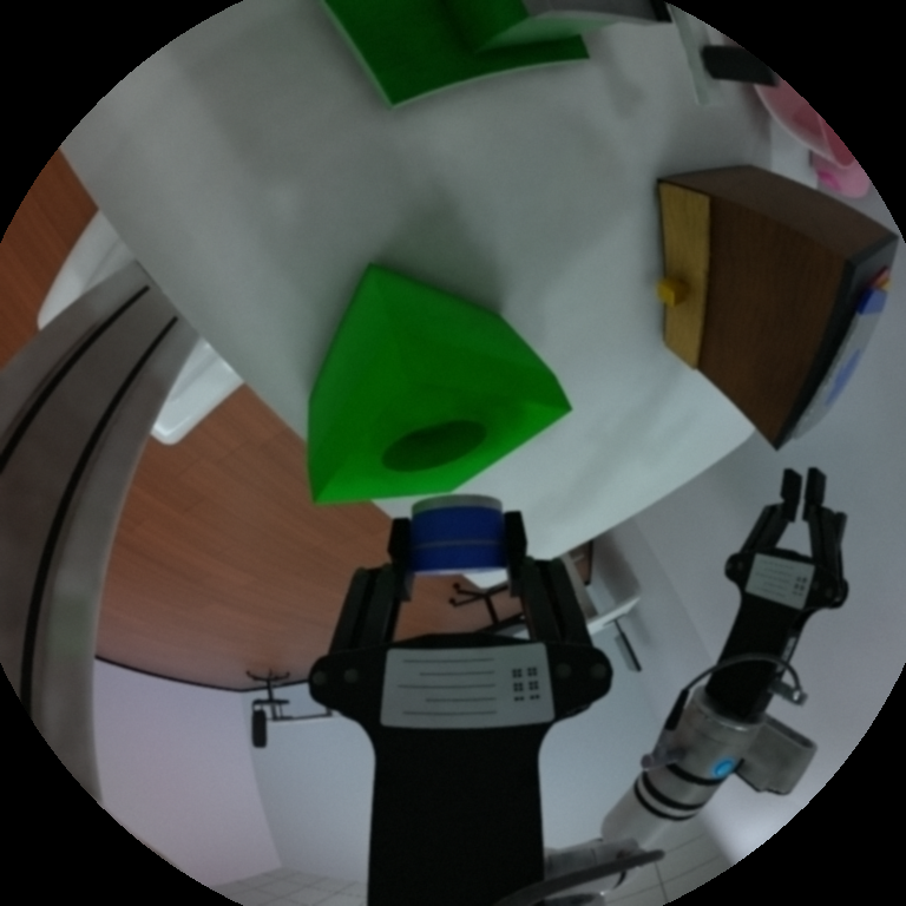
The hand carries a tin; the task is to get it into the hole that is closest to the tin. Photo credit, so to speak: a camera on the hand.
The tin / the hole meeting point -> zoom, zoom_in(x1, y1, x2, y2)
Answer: zoom_in(320, 360, 540, 580)
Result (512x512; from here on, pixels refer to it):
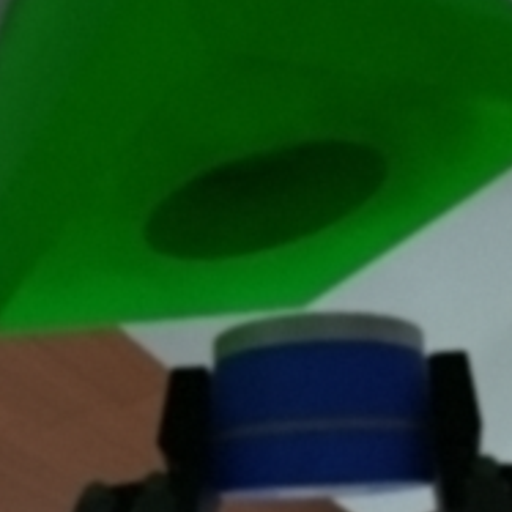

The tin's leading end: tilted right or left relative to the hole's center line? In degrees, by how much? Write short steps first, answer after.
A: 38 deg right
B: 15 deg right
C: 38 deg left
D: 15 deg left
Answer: Leading end at (318, 341)
20 mm back along its center line: (323, 452)
If it were straight, that would be at (352, 447)
The difference has a component of 29.4 px left
At about 5.8 px/mm, that's 29.4 / 5.8 = 5.1 mm
Its tail end leans asin(5.1 / 20) = 15° that way, so its leading end points right
So: B

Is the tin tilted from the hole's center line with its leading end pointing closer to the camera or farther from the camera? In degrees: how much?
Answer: farther, 3 deg

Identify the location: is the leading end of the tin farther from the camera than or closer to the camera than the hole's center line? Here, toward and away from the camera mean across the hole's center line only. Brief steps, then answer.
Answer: Leading end at (318, 341), hole at (267, 207)
Gap along the axis ≈ 22.3 mm
Pushed straight in, it lands at (282, 229)
Its miss has a component of 25.5 px farther from the camera
Scale that way ≈ 2.0 px/mm
Offset = 25.5 / 2.0 = 12.8 mm
So: farther

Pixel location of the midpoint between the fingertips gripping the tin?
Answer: (322, 398)

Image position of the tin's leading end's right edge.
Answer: (423, 333)
